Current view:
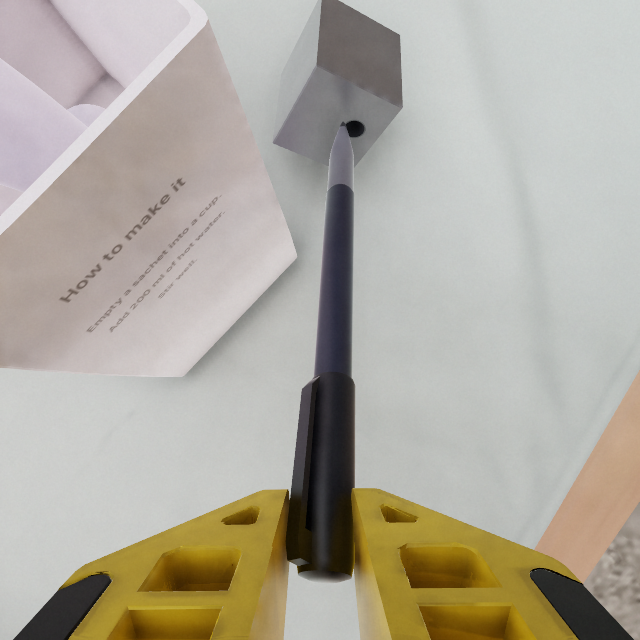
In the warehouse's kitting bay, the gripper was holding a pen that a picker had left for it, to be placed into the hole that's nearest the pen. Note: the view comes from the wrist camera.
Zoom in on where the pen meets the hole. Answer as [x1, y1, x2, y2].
[270, 60, 430, 220]
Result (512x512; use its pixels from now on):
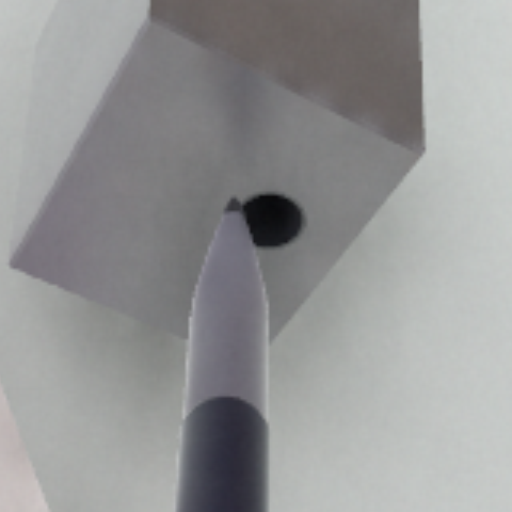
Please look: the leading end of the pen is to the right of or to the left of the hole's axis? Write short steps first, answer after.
Leading end at x=234, y=199, hole at x=269, y=221
Gap along the axis ≈ 2.9 mm
Pushed straight in, it lands at x=234, y=181
Its miss has a component of 35.6 px left
Scale that way ≈ 8.72 px/mm
Offset = 35.6 / 8.72 = 4.1 mm
Answer: Left
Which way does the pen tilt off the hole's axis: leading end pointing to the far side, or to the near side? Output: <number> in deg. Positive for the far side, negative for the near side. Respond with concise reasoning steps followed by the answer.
Leading end at x=234, y=199
30 mm back along its center line: x=226, y=360
If it were straight, that would be at x=225, y=404
The difference has a component of 39.4 px to the near side
At about 6.91 px/mm, that's 39.4 / 6.91 = 5.7 mm
Its rear end leans asin(5.7 / 30) = 11° that way, so its leading end points to the far side
Answer: 11
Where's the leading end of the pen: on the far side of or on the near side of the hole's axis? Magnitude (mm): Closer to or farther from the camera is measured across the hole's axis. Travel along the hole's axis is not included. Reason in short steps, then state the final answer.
Leading end at x=234, y=199, hole at x=269, y=221
Gap along the axis ≈ 2.9 mm
Pushed straight in, it lands at x=234, y=181
Its miss has a component of 39.7 px to the near side
Scale that way ≈ 7.06 px/mm
Offset = 39.7 / 7.06 = 5.6 mm
Answer: Near side, 5.6 mm
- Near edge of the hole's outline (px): x=270, y=194
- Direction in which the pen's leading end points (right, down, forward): [0.05, -0.79, 0.61]
